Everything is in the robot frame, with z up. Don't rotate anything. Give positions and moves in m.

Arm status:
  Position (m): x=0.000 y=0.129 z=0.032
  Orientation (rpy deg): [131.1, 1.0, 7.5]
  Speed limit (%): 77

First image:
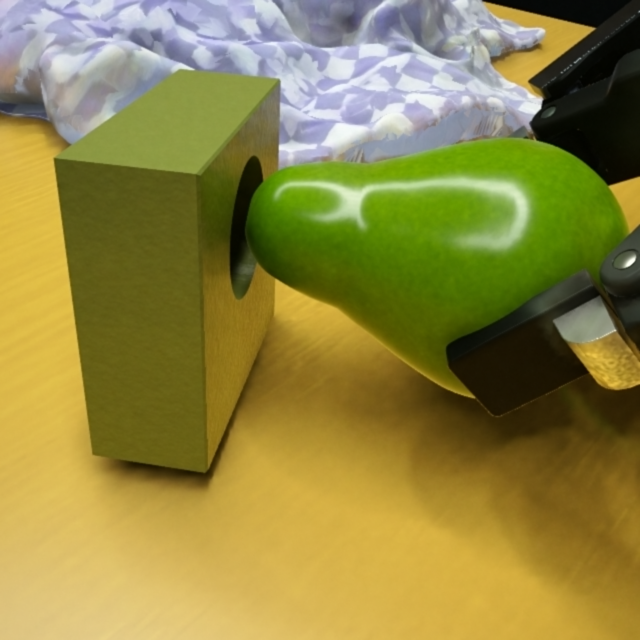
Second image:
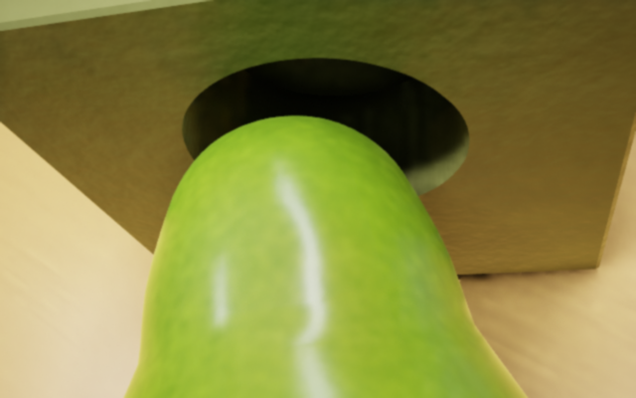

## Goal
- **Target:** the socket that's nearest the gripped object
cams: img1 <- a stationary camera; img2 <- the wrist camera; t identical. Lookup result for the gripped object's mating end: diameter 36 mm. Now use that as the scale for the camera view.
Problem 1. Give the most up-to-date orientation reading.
[131.1, 1.0, 7.5]

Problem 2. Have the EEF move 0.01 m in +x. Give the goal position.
x=0.010 y=0.129 z=0.032
